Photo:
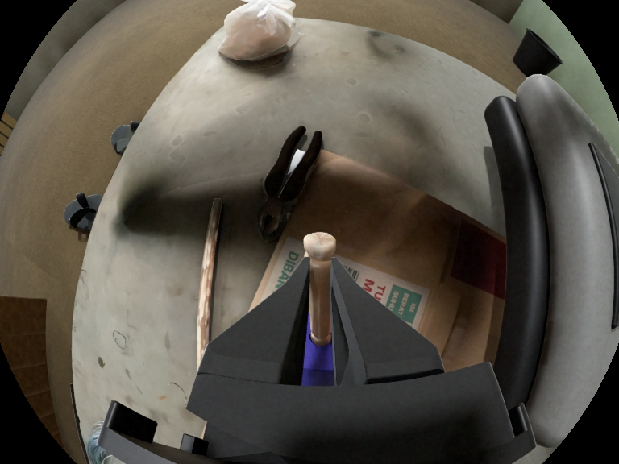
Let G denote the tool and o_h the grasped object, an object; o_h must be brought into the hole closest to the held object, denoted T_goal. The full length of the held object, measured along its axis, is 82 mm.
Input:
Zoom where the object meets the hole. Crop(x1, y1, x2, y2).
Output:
crop(270, 280, 390, 400)
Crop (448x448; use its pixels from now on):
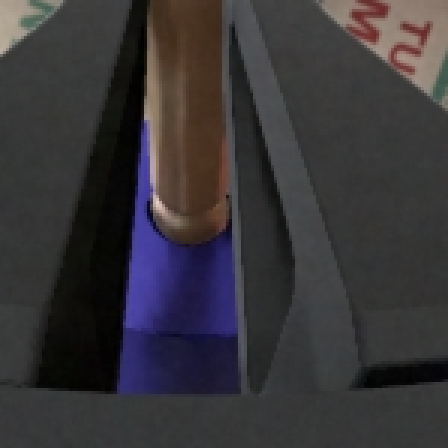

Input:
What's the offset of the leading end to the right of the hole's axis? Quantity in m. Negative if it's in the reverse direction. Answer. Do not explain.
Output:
0.001

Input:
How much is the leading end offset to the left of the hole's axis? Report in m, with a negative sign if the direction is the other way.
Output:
-0.001

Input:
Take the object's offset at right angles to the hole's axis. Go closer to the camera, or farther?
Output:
Farther.

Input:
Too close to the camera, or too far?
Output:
Too close.

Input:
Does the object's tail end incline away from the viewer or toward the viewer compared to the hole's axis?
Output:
toward
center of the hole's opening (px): (186, 214)
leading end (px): (189, 215)
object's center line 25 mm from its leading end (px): (189, 132)
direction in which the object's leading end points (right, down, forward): [0.04, 0.89, 0.45]
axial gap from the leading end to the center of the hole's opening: 0.003 m
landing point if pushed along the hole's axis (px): (188, 225)
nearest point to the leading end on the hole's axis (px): (187, 205)
